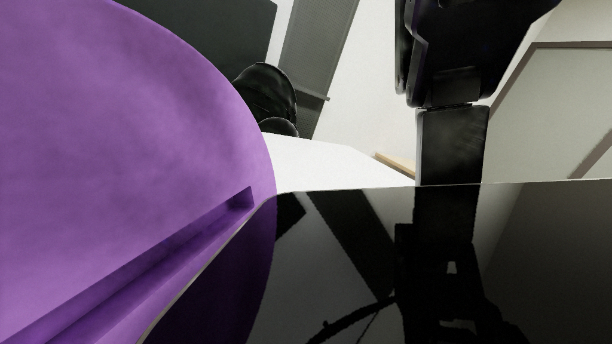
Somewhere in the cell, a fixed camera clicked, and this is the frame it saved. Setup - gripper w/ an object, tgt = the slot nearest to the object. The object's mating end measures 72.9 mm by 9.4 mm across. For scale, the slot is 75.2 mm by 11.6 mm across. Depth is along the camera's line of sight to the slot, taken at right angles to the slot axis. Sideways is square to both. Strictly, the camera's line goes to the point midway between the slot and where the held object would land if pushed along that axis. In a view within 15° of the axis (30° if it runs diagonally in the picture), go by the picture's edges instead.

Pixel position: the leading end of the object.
(229,251)
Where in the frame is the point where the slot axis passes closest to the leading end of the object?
(227,243)
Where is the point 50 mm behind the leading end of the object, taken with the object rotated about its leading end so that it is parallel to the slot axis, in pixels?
(408,267)
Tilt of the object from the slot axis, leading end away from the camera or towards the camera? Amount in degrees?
Towards, 3 deg
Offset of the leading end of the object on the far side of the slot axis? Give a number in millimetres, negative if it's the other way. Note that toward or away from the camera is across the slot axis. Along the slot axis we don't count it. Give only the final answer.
2.0
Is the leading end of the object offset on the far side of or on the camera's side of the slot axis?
Far side
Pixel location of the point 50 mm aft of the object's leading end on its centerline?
(404,257)
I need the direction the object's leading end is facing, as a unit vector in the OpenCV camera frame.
[-0.97, 0.06, 0.22]
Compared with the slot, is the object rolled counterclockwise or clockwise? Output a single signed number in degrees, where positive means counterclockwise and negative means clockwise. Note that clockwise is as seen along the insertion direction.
2
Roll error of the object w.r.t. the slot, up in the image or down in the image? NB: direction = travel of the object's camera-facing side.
Down
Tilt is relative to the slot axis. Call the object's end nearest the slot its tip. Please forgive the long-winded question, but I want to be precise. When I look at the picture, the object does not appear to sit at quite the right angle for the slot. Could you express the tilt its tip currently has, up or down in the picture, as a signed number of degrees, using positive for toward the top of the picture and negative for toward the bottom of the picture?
-3°
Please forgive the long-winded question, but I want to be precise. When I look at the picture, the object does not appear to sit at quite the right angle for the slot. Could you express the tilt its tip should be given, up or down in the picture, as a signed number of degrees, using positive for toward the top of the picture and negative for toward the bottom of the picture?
+3°
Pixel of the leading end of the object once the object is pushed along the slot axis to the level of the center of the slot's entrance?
(195,248)
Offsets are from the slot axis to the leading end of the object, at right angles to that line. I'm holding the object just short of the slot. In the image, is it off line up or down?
down
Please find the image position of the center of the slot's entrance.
(192,240)
